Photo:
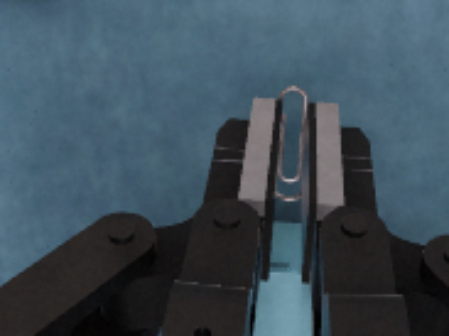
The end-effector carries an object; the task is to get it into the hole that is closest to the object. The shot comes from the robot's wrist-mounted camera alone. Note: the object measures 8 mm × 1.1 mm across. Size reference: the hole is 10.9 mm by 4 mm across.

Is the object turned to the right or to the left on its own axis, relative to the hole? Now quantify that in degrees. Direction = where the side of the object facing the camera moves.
Unclear from this view: somewhere between 28 degrees left and 6 degrees right. I'd look again from closer, or from another side.
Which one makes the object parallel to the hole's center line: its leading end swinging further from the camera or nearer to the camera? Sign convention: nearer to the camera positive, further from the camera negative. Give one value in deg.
6
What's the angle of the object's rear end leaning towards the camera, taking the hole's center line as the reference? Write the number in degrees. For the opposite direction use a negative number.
6
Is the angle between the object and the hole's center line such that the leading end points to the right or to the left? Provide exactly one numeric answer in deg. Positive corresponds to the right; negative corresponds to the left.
0
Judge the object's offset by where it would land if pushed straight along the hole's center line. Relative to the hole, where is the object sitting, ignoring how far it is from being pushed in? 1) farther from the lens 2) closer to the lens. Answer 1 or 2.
2
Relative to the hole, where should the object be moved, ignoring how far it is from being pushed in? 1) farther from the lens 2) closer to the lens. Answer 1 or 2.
1
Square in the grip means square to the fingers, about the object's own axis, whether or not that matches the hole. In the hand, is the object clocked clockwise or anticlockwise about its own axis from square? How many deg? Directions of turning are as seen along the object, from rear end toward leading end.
Hard to tell from this view: probably between 15 degrees clockwise and 20 degrees anticlockwise. I'd look again from closer, or from another side.
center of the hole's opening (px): (283, 265)
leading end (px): (288, 201)
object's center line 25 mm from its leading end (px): (294, 100)
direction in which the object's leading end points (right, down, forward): [-0.08, 0.98, 0.20]
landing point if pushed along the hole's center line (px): (283, 271)
